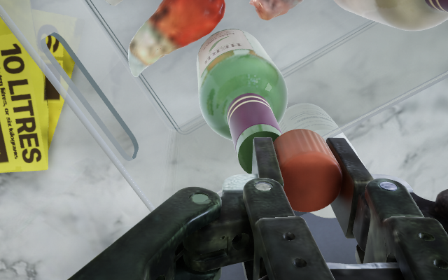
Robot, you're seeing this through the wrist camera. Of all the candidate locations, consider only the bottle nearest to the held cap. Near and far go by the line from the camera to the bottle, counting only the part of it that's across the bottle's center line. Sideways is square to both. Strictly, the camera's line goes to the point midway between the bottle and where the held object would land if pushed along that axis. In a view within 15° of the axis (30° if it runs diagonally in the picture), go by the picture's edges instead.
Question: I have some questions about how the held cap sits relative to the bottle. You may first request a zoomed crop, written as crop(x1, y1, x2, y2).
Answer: crop(200, 60, 400, 260)
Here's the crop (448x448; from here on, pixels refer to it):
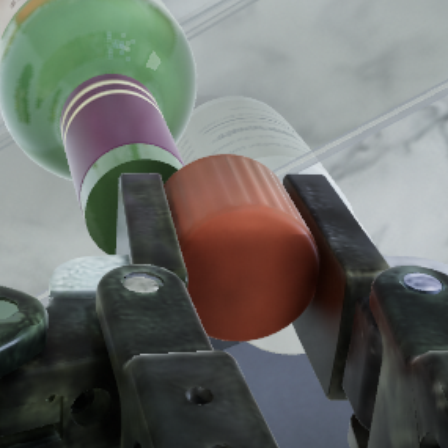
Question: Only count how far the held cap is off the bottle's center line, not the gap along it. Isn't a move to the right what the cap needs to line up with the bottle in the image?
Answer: No
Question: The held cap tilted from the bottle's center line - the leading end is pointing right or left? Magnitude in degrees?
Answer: 3° right
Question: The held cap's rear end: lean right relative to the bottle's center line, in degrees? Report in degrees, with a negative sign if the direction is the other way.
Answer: -3
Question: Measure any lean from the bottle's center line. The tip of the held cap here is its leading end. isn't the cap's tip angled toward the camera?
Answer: no
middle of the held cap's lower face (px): (220, 218)
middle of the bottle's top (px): (141, 212)
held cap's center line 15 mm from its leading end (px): (236, 258)
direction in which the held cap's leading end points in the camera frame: [-0.01, -0.39, 0.92]
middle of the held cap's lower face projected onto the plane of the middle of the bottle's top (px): (210, 198)
